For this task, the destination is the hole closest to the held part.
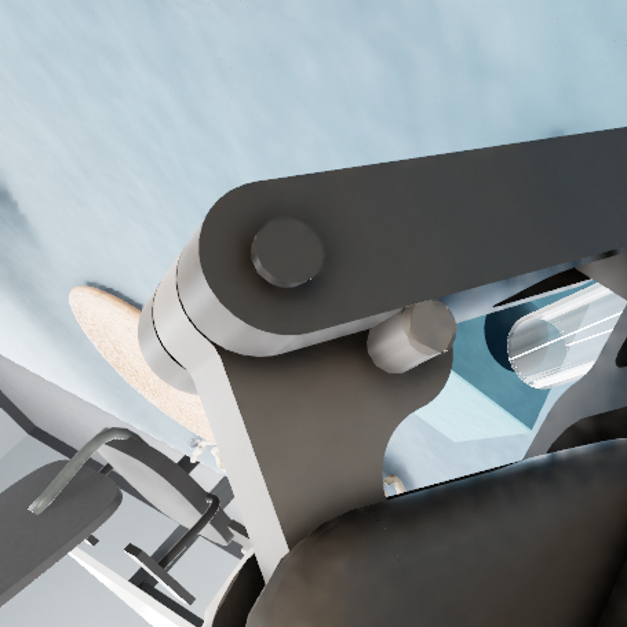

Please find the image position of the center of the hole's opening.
(517, 333)
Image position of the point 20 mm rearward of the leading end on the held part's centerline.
(585, 333)
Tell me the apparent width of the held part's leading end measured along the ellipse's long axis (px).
76 px
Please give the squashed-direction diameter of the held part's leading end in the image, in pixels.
61 px
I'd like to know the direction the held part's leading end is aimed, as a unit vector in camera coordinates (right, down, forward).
[-0.55, 0.22, 0.81]
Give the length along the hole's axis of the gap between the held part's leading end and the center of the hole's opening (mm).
2.0 mm
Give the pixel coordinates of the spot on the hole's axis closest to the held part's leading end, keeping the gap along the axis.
(522, 332)
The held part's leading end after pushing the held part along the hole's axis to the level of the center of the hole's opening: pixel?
(534, 352)
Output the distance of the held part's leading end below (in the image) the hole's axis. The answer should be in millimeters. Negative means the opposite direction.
5.9
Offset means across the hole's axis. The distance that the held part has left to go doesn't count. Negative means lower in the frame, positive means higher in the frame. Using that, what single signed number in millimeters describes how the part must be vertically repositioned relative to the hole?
+5.9 mm
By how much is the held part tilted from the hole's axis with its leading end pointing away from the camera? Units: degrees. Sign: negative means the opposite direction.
2
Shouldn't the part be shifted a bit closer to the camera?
Yes
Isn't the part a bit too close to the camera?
No
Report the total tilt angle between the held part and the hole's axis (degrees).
4°
